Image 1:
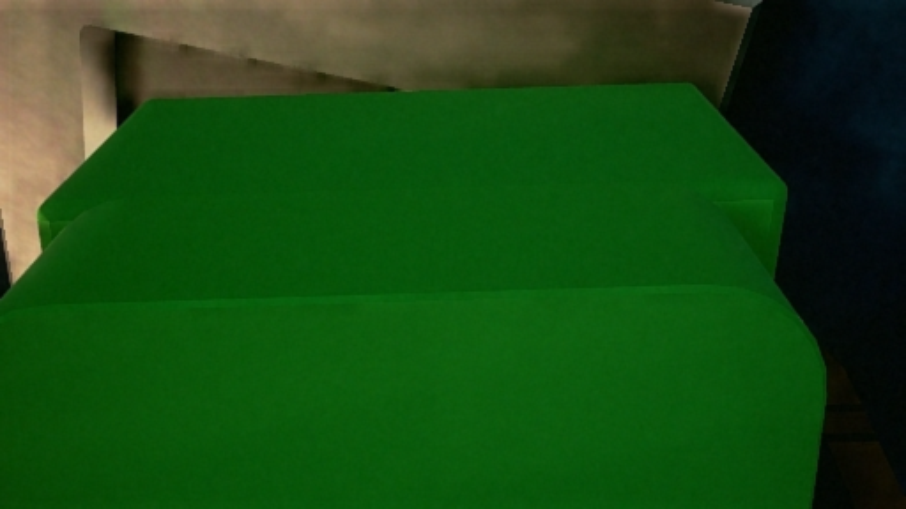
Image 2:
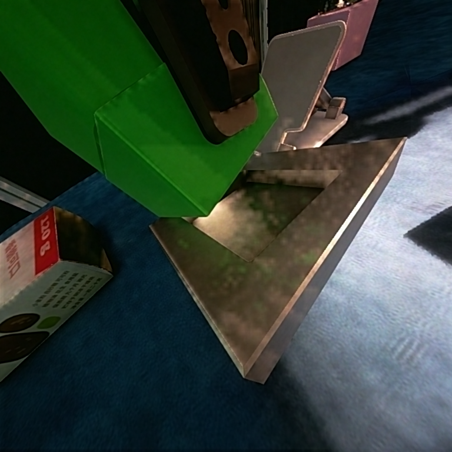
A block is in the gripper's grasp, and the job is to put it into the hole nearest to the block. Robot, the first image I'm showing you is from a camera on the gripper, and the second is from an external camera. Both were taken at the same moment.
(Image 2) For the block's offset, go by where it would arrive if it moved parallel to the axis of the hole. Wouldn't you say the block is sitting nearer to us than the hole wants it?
No

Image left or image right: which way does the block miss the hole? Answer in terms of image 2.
Image left

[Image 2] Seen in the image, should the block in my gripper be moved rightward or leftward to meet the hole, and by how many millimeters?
Rightward, 16 mm

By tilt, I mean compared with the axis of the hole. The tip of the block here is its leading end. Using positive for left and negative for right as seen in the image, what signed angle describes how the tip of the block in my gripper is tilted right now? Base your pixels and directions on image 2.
-17°

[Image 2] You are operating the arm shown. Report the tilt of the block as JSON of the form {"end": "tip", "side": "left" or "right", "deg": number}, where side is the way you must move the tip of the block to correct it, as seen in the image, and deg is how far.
{"end": "tip", "side": "left", "deg": 17}
